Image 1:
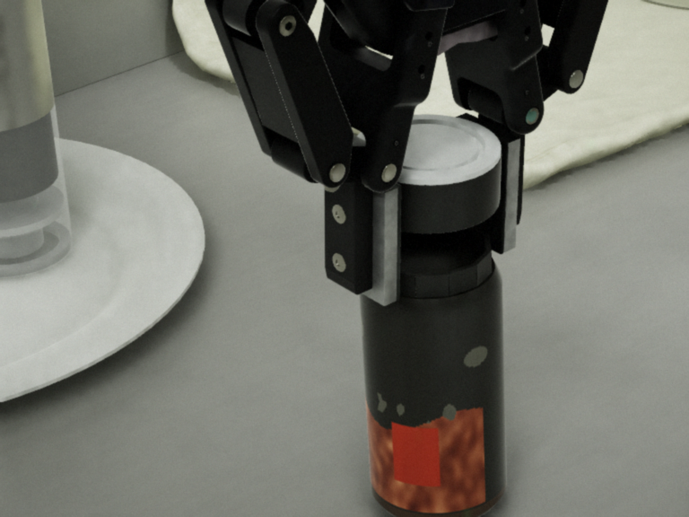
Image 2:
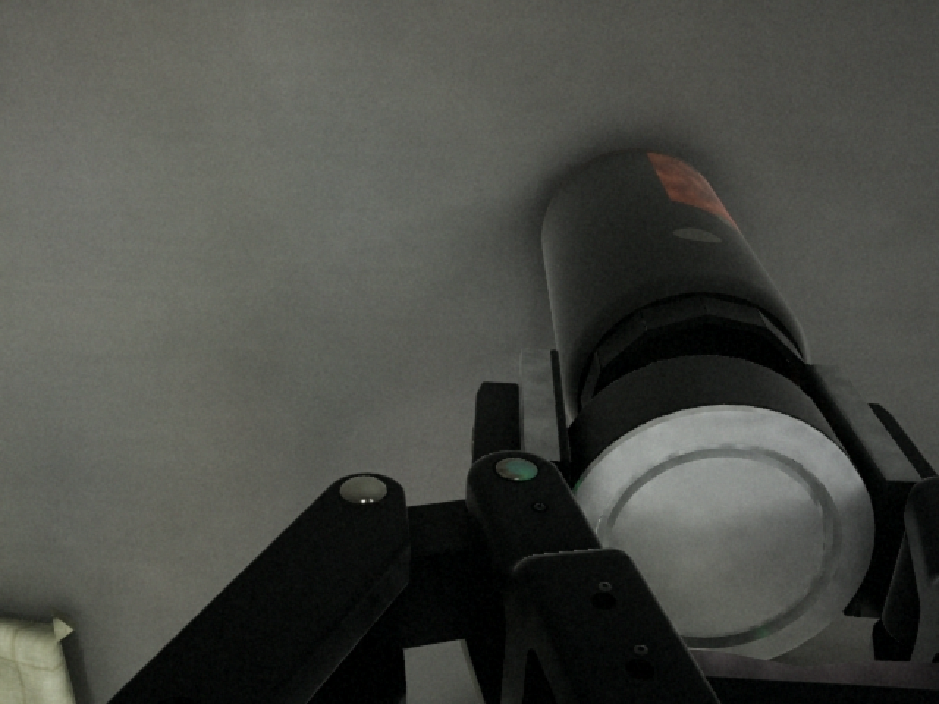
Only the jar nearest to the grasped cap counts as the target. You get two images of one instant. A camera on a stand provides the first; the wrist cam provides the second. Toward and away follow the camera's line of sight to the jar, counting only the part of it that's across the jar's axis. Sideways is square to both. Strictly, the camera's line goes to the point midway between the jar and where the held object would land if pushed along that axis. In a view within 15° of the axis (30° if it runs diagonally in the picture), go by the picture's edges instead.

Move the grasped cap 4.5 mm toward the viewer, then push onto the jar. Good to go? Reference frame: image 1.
No. Tilt the grasped cap's back end 3 degrees to the left, pivoting on its leading end. Then make that move, and guide it straight on.
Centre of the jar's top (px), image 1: (428, 246)
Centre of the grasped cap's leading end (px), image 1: (426, 198)
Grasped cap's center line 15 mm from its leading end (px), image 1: (427, 150)
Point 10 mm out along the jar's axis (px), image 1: (427, 214)
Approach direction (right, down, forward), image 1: [0.06, 0.88, 0.46]
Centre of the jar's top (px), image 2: (698, 417)
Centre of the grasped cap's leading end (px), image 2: (692, 482)
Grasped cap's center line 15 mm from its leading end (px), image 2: (713, 542)
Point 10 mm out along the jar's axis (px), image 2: (712, 453)
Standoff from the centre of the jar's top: 12.8 mm
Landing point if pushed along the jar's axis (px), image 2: (677, 435)
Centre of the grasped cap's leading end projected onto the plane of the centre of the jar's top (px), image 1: (427, 239)

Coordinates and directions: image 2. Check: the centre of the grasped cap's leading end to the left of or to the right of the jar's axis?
Left

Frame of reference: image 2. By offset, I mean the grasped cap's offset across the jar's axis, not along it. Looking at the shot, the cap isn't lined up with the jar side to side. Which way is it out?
Left

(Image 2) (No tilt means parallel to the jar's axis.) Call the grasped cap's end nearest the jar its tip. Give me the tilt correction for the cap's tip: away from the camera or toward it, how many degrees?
Toward the camera, 3°

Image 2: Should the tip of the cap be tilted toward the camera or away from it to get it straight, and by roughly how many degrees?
Toward the camera, 3°
